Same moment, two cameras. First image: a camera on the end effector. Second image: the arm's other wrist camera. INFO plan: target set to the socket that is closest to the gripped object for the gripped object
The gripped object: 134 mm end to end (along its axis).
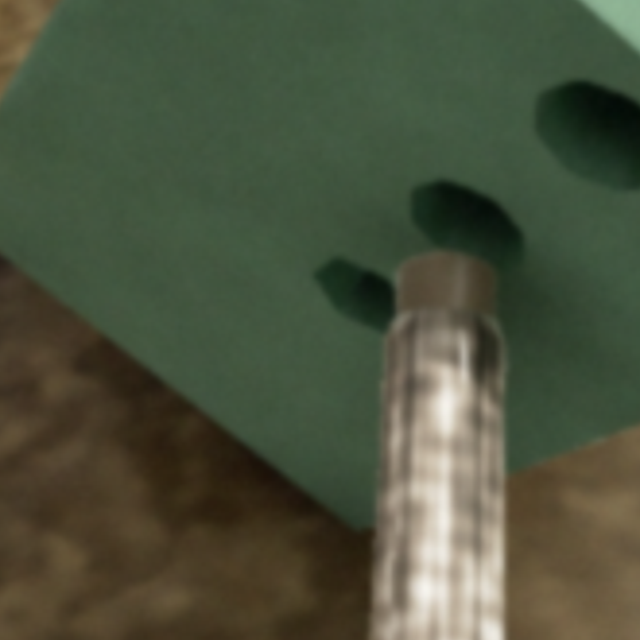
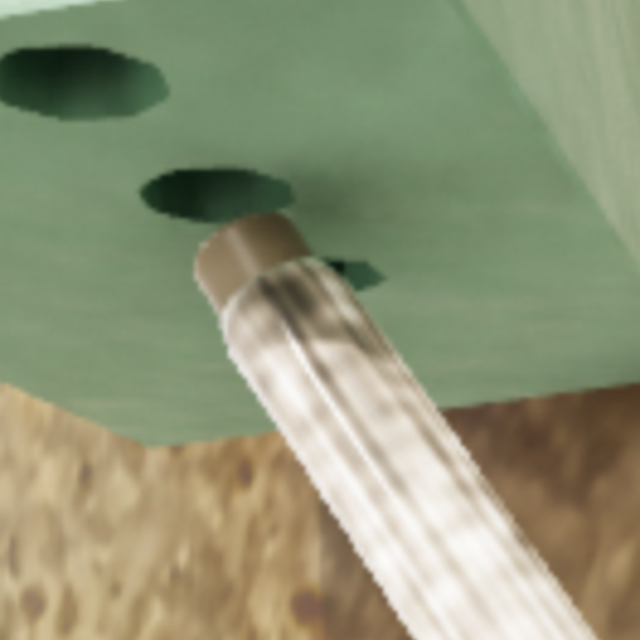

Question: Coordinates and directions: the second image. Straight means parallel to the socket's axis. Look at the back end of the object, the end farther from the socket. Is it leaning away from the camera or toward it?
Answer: Toward it
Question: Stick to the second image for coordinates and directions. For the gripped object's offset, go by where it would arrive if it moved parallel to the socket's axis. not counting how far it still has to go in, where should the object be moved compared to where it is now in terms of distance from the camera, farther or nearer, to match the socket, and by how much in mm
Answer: nearer, 1.4 mm
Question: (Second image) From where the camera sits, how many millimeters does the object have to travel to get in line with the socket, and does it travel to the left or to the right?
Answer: 1.2 mm, to the left
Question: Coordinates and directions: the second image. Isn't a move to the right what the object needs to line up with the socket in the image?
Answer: No
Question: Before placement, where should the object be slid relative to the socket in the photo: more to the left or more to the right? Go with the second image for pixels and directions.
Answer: It should be slid more to the left.
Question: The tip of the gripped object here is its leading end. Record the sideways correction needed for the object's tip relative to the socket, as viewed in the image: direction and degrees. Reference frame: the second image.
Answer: Right, 26°
